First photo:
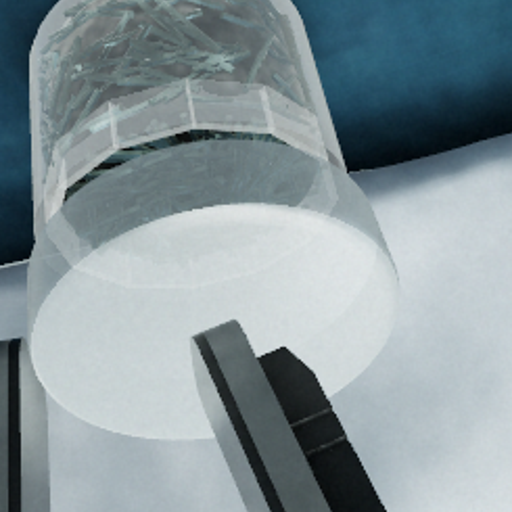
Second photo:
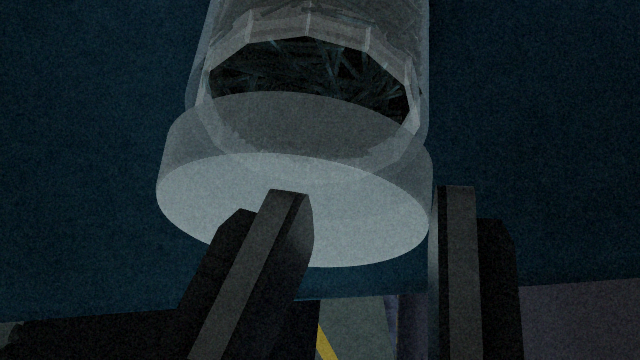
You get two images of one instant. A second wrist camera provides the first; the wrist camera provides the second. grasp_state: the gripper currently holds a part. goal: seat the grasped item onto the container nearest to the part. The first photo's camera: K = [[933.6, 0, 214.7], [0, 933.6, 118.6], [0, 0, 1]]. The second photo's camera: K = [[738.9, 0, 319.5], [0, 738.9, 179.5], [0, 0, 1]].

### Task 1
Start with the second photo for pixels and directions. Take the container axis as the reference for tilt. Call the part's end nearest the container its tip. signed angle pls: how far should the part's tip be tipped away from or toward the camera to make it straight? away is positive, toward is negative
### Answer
+11°
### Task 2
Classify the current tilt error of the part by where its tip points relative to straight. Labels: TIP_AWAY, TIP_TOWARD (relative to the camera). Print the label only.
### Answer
TIP_TOWARD
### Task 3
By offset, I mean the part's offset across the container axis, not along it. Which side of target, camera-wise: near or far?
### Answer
Far.
